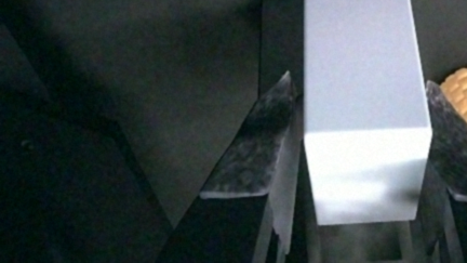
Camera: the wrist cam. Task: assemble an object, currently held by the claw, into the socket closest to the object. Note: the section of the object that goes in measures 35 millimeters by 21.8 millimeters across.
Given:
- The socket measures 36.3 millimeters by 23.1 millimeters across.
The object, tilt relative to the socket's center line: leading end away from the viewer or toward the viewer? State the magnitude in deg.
Away, 10°
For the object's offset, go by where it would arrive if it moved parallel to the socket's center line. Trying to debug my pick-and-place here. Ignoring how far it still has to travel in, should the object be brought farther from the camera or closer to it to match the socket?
Farther
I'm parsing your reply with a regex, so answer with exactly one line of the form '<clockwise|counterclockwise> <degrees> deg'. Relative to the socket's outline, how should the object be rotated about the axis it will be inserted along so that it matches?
counterclockwise 3 deg
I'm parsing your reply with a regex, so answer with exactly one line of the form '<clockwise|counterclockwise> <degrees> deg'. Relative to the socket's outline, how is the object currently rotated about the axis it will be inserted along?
clockwise 3 deg
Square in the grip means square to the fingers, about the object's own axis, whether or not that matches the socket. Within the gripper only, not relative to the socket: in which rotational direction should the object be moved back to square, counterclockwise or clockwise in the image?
Clockwise
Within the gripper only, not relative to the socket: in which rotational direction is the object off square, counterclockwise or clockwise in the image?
Counterclockwise
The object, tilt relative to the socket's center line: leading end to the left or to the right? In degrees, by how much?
Right, 3°
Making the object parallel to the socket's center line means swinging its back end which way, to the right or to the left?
Right
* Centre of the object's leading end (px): [361, 152]
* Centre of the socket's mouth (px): [359, 196]
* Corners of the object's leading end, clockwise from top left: [315, 93], [398, 89], [415, 222], [317, 227]
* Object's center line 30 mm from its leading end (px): [361, 73]
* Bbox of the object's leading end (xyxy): [315, 89, 415, 227]
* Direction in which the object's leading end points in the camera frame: [0.02, 0.62, 0.79]
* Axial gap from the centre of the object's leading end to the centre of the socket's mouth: 19.8 mm
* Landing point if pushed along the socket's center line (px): [356, 201]
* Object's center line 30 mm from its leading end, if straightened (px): [371, 54]
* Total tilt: 10°
